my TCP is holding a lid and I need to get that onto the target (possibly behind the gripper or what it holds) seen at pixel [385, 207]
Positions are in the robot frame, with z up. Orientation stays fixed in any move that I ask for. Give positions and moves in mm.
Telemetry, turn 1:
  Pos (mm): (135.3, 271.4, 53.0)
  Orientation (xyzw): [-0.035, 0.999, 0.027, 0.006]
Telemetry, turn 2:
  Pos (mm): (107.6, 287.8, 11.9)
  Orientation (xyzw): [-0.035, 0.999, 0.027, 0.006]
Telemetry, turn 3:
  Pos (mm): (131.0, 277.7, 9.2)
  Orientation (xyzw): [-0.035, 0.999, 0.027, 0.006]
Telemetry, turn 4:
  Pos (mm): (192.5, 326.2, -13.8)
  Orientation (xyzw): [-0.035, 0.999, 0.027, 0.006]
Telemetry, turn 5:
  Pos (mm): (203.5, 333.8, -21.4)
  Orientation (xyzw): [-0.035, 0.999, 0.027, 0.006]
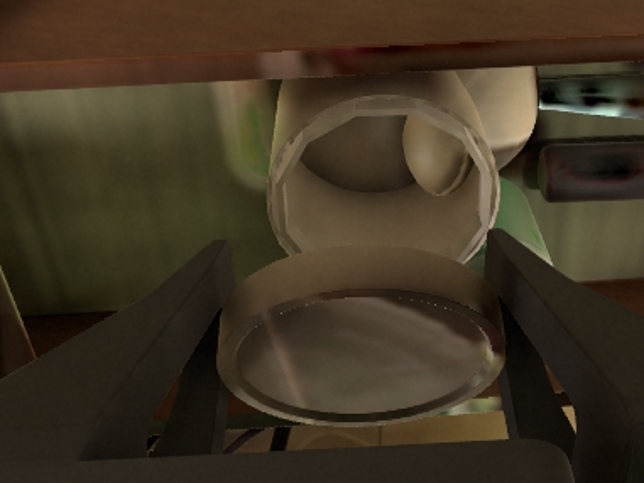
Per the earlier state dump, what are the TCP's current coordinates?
(203.5, 333.8, -21.4)
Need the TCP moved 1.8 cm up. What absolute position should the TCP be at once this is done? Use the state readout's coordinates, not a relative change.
(203.5, 333.8, -3.4)
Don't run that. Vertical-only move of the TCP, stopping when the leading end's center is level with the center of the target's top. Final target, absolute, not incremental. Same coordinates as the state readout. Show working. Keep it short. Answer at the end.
Now at (203.5, 333.8, -21.4)
Move by (0.0, 0.0, -27.6)
x: 203.5 + 0.0 = 203.5
y: 333.8 + 0.0 = 333.8
z: -21.4 - 27.6 = -49.0
So: (203.5, 333.8, -49.0)
